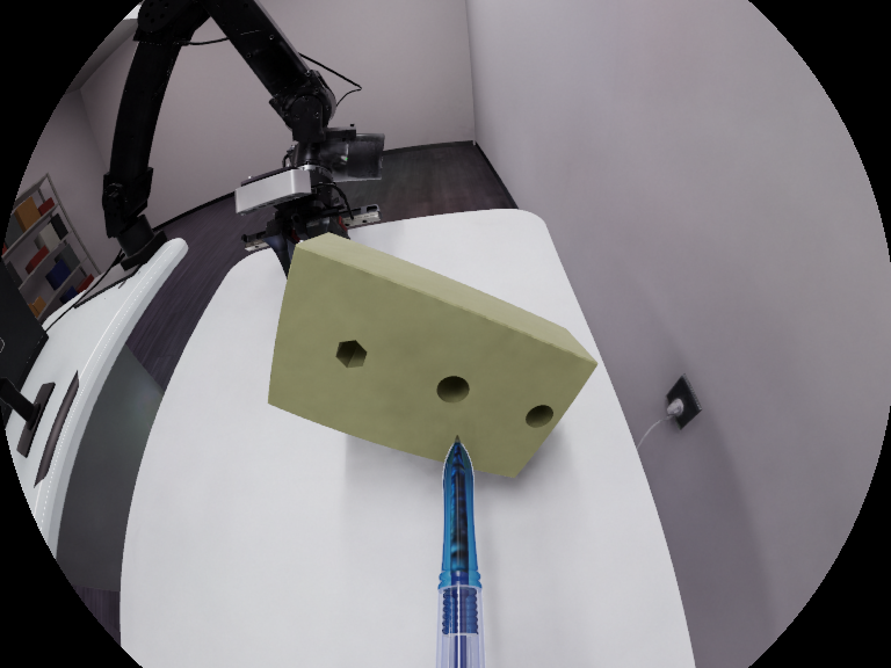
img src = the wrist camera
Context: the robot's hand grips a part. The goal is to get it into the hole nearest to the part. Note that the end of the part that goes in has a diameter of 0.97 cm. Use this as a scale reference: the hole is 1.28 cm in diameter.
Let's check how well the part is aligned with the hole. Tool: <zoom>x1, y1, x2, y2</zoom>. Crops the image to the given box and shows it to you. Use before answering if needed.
<zoom>340, 320, 540, 520</zoom>
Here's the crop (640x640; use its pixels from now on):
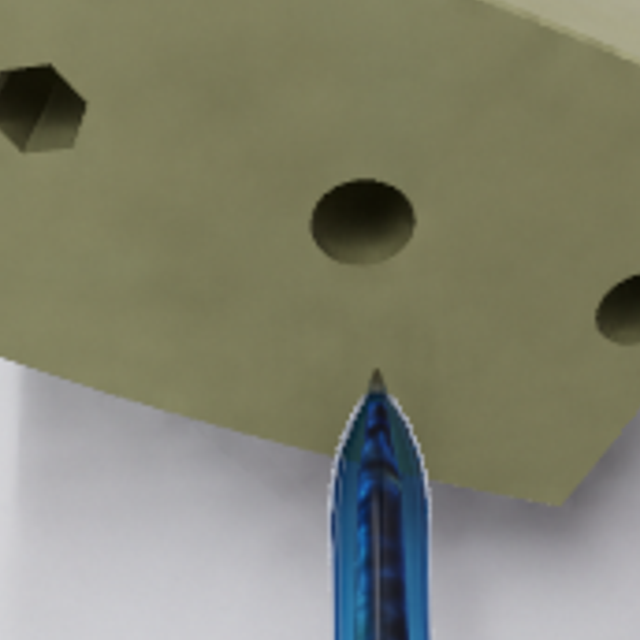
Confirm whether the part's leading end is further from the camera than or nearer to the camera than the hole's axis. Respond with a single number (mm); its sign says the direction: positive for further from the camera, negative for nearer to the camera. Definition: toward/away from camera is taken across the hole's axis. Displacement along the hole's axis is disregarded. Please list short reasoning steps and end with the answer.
Leading end at (376, 370), hole at (362, 223)
Gap along the axis ≈ 18.8 mm
Pushed straight in, it lands at (365, 268)
Its miss has a component of 44.4 px further from the camera
Scale that way ≈ 6.53 px/mm
Offset = 44.4 / 6.53 = 6.8 mm
Answer: 6.8
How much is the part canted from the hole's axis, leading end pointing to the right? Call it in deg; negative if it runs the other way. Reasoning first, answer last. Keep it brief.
Leading end at (376, 370)
20 mm back along its center line: (379, 511)
If it were straight, that would be at (391, 509)
The difference has a component of 12.0 px to the left
At about 10.6 px/mm, that's 12.0 / 10.6 = 1.1 mm
Its tail end leans asin(1.1 / 20) = 3° that way, so its leading end points to the right
Answer: 3
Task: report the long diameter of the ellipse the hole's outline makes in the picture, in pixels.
105
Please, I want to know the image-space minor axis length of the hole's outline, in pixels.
86
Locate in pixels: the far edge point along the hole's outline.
(367, 265)
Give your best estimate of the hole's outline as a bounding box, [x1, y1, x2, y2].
[310, 179, 415, 265]
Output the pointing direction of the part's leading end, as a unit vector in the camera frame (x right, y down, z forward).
[0.01, -0.42, 0.91]
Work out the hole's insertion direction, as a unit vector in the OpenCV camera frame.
[-0.04, -0.41, 0.91]
